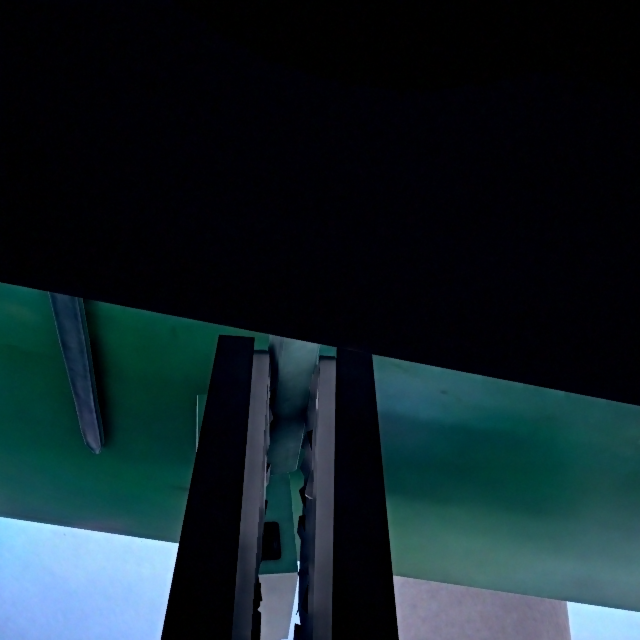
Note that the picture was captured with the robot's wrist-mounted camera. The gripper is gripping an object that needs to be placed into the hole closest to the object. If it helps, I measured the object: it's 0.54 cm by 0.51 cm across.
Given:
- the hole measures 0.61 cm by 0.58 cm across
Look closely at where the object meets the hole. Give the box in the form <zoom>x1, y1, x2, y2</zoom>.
<zoom>90, 220, 480, 610</zoom>
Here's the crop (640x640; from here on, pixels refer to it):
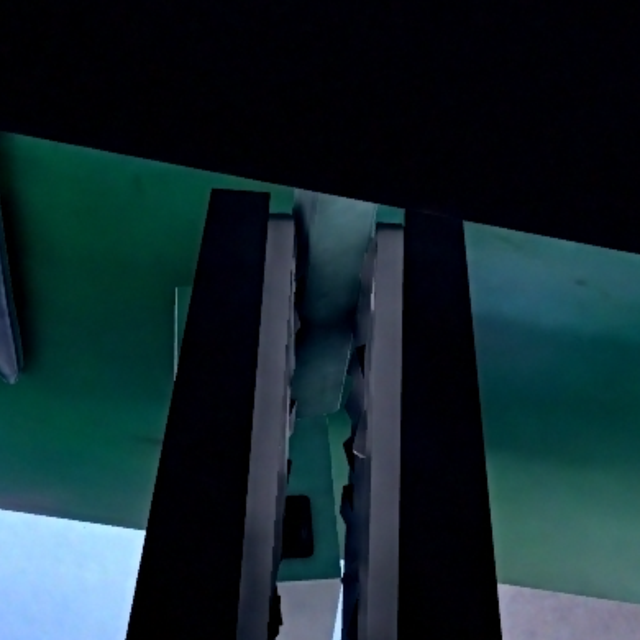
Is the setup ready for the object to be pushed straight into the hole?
Not yet. Tilt the object's tail end 4 degrees to the far side, pivoting on its leading end. Twist it 9 degrees clockwise, as seen from its tail end. Shift the object 1.6 mm left and 0.6 mm to the far side. Then push it straight in.
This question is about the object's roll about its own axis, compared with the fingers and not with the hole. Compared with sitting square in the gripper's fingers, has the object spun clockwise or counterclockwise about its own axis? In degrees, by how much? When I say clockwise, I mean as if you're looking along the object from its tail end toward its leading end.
counterclockwise, 15 degrees
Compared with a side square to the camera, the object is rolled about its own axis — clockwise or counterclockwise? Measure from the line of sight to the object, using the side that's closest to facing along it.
counterclockwise
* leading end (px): (307, 392)
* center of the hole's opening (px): (280, 526)
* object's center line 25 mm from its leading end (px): (330, 233)
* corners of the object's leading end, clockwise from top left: (274, 372), (326, 363), (340, 413), (286, 423)
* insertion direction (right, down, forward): [-0.10, 0.70, 0.71]
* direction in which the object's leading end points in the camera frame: [-0.12, 0.64, 0.76]
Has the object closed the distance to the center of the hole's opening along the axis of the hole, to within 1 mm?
no
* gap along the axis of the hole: 27.7 mm
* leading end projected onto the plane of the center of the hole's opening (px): (293, 533)
